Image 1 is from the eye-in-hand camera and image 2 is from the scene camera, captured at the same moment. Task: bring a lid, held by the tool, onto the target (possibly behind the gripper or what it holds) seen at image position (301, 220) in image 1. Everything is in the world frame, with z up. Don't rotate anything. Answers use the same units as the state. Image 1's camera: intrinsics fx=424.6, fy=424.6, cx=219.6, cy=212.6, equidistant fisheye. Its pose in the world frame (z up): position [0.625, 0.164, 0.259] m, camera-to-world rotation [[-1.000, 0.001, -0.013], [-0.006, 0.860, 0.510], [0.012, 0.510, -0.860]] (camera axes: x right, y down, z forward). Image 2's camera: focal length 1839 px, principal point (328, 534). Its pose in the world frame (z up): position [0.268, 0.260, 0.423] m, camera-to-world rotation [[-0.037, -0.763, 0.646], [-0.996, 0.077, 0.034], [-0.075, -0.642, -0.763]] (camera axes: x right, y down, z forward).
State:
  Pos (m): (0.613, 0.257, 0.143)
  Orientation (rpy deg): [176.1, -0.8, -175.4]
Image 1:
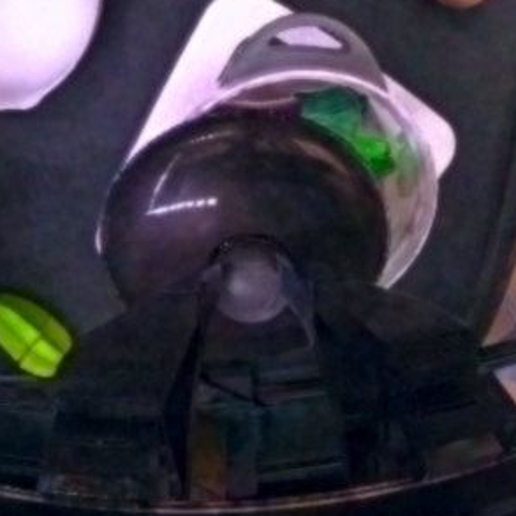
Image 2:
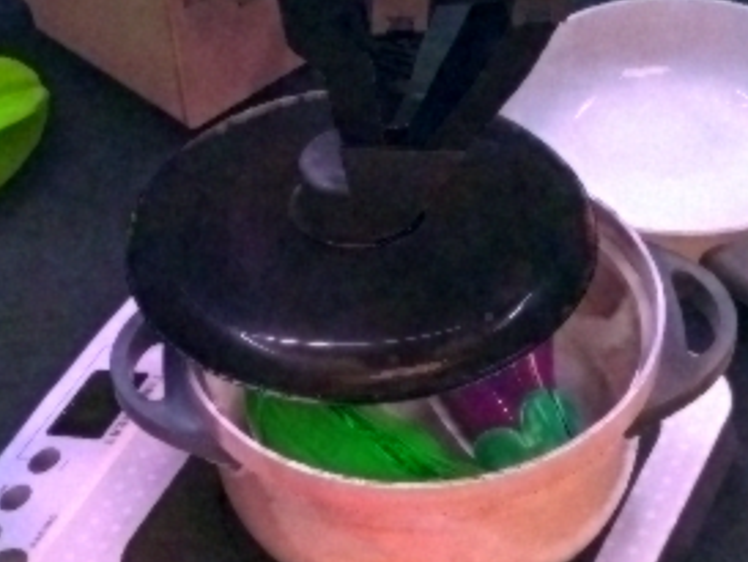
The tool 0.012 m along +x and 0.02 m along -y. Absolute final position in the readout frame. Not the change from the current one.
(0.625, 0.237, 0.143)
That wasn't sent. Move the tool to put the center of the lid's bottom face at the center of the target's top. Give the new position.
(0.592, 0.244, 0.140)
